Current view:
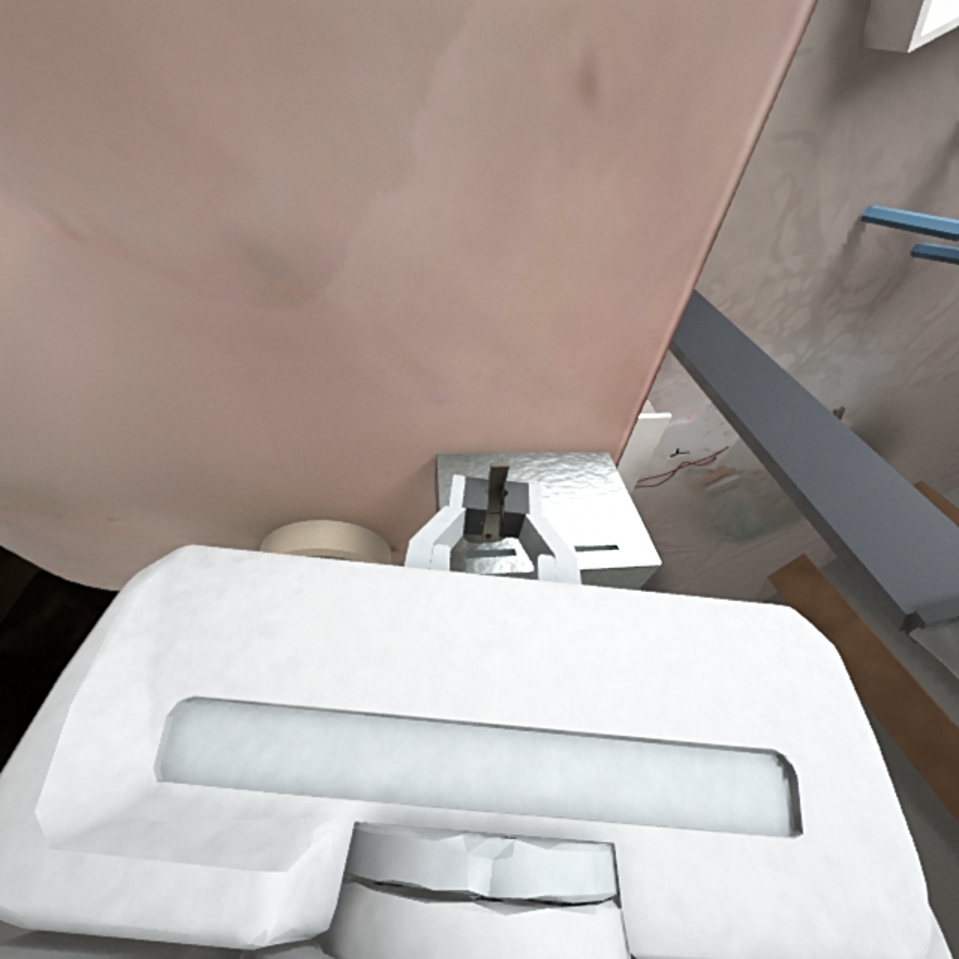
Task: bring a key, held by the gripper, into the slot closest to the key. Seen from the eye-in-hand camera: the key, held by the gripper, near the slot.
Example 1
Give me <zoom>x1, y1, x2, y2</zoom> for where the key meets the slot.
<zoom>410, 420, 570, 580</zoom>
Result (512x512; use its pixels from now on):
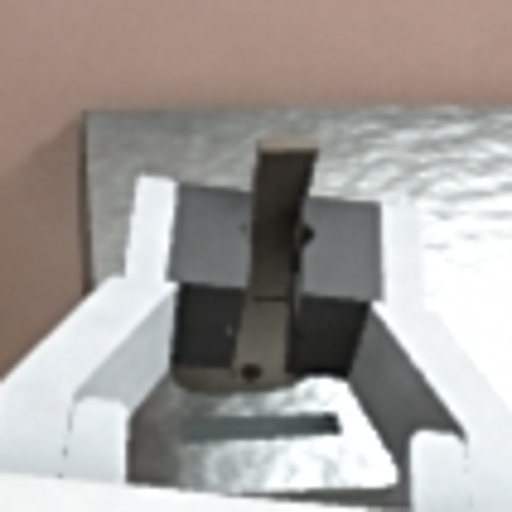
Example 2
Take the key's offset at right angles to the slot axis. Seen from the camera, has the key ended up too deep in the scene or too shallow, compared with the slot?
Too deep
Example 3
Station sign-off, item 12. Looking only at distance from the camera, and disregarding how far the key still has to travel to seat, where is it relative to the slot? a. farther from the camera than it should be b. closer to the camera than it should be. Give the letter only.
a
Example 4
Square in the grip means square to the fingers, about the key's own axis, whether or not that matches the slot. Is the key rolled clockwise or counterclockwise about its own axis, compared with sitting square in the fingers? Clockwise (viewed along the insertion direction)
counterclockwise
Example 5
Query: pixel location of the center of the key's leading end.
(241, 386)
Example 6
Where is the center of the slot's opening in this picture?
(261, 427)
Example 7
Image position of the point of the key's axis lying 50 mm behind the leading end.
(284, 166)
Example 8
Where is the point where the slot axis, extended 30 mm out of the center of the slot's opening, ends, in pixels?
(291, 309)
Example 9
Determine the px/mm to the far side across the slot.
5.8
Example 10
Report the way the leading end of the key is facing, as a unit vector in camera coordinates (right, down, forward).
[-0.09, 0.65, 0.75]
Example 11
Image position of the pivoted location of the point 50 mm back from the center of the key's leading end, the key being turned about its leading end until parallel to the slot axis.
(289, 163)
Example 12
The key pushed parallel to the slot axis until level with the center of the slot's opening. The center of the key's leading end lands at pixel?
(239, 392)
